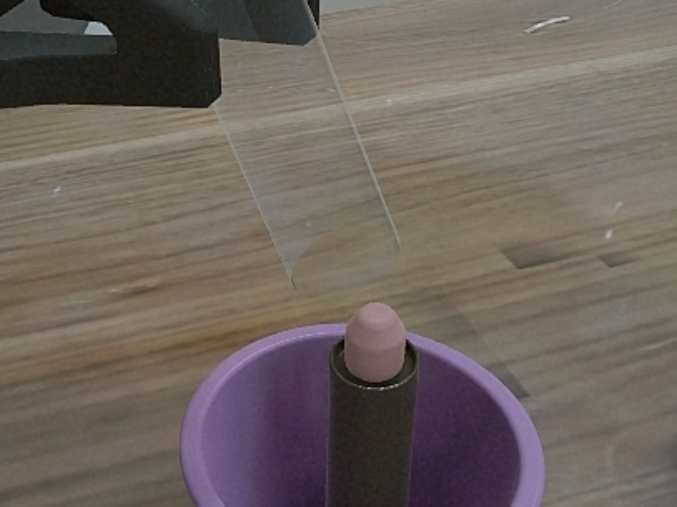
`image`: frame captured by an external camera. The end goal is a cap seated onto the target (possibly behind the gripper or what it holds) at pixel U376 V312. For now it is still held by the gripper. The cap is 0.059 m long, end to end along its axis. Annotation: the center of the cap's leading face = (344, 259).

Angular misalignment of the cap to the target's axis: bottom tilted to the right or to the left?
Right
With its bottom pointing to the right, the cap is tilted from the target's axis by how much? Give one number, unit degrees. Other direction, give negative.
20.4
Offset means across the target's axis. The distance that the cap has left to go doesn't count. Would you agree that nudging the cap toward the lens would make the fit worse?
No
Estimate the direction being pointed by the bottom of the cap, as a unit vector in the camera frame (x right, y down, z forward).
[0.41, 0.82, 0.41]
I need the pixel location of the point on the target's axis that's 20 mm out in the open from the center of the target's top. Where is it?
(381, 211)
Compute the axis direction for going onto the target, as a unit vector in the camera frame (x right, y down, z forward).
[0.07, 0.86, 0.51]
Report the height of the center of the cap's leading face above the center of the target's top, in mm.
6.6 mm
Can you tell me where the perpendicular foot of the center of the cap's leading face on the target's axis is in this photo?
(378, 280)
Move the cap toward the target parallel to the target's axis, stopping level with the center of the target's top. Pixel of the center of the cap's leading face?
(344, 290)
